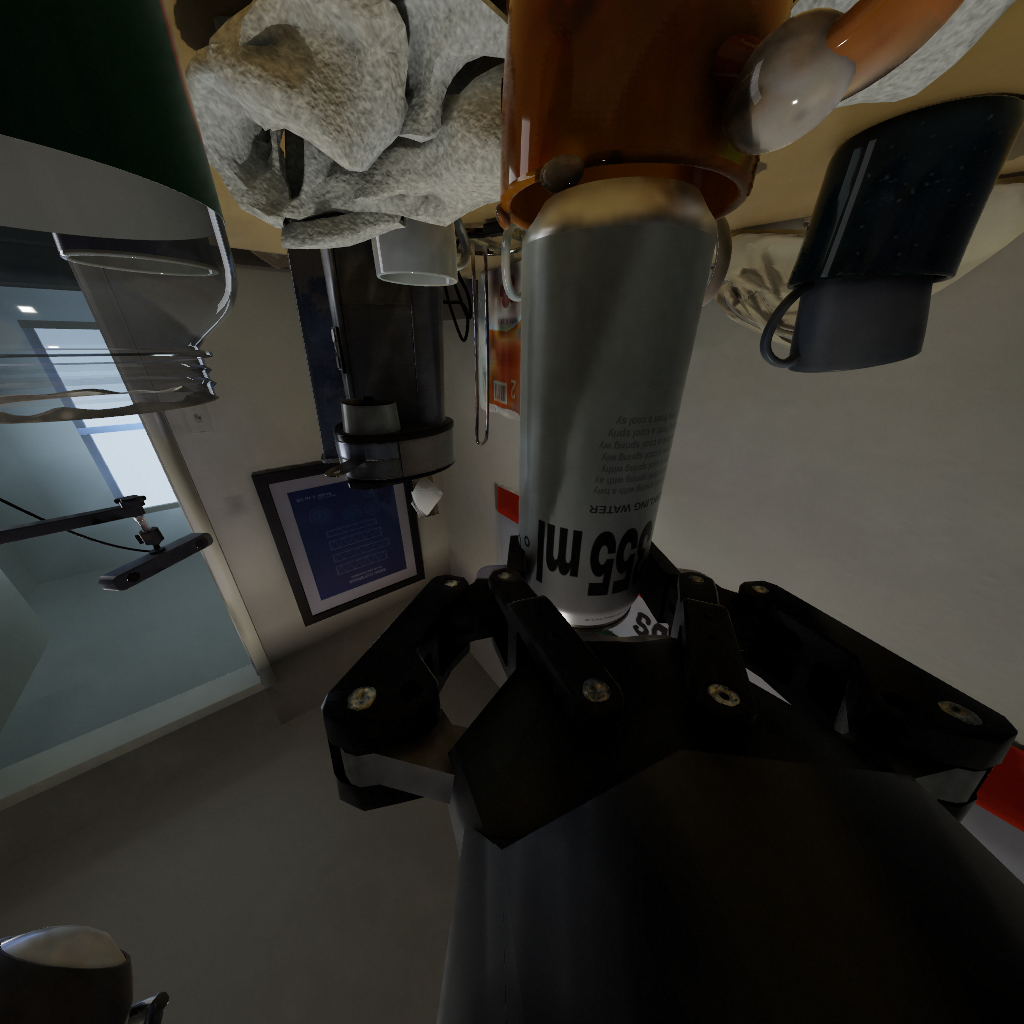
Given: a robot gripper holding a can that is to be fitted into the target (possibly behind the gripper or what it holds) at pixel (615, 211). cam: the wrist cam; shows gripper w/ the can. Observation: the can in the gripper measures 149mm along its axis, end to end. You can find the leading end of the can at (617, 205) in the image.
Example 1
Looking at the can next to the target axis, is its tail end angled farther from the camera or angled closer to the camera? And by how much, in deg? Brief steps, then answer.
If it were straight, the can would be seen about 75° from end-on
It's seen about 76° from end-on
Its tail end leans 76 - 75 = 1° farther from the camera, so its leading end points closer to the camera
=> Farther, 1°

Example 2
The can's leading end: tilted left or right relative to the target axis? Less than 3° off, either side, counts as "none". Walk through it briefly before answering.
Leading end at (617, 205)
50 mm back along its center line: (598, 381)
If it were straight, that would be at (597, 381)
The difference has a component of 1.2 px right
At about 2.79 px/mm, that's 1.2 / 2.79 = 0.4 mm
Its tail end leans asin(0.4 / 50) = 0° that way
=> none

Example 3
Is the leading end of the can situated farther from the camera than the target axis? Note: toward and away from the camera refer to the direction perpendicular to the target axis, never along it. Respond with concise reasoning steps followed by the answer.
Leading end at (617, 205), target at (615, 211)
Gap along the axis ≈ 6.8 mm
Pushed straight in, it lands at (621, 175)
Its miss has a component of 35.4 px closer to the camera
Scale that way ≈ 1.13 px/mm
Offset = 35.4 / 1.13 = 31.3 mm
=> No

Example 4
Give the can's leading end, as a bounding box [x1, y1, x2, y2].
[540, 171, 704, 227]

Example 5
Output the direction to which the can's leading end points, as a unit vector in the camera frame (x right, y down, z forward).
[0.00, -0.89, -0.45]

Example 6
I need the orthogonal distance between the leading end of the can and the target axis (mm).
31.4 mm
